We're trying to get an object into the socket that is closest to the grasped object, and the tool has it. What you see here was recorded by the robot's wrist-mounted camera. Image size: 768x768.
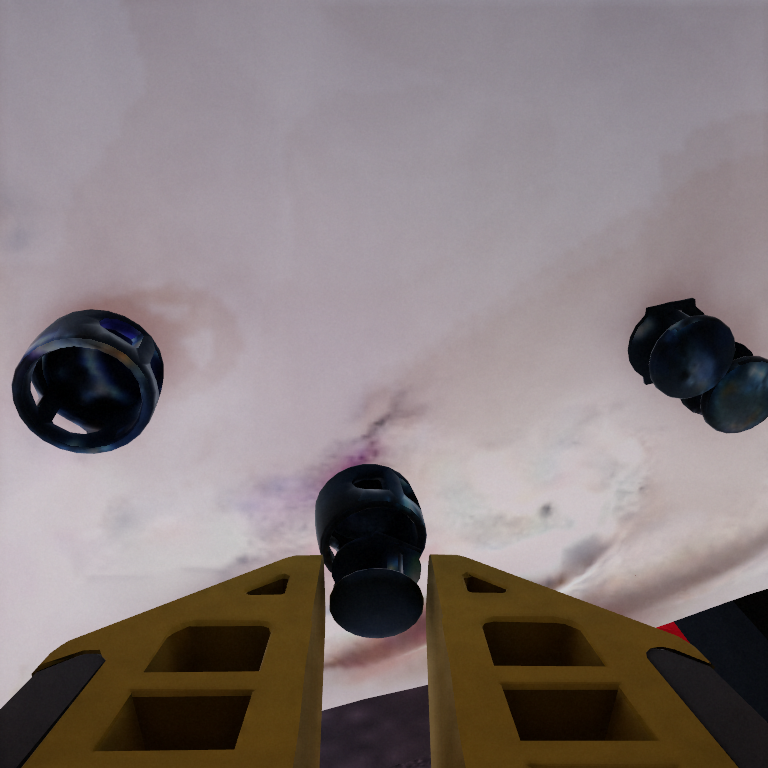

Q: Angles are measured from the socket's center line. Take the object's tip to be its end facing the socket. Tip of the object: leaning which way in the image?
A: Right

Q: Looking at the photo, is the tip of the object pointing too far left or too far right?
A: It's pointing too far right.

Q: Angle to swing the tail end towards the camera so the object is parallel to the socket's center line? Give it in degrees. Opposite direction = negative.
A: 4

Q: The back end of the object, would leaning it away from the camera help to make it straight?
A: No

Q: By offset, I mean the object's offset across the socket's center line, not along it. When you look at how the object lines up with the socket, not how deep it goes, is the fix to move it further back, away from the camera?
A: No

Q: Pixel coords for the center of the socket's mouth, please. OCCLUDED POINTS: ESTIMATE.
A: (374, 545)

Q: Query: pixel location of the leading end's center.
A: (376, 566)

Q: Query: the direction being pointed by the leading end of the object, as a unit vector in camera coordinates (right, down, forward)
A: [-0.01, -0.52, 0.85]

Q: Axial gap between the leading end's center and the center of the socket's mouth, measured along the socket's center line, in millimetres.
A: 1.7 mm

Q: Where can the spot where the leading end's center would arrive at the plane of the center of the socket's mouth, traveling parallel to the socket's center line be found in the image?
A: (374, 559)
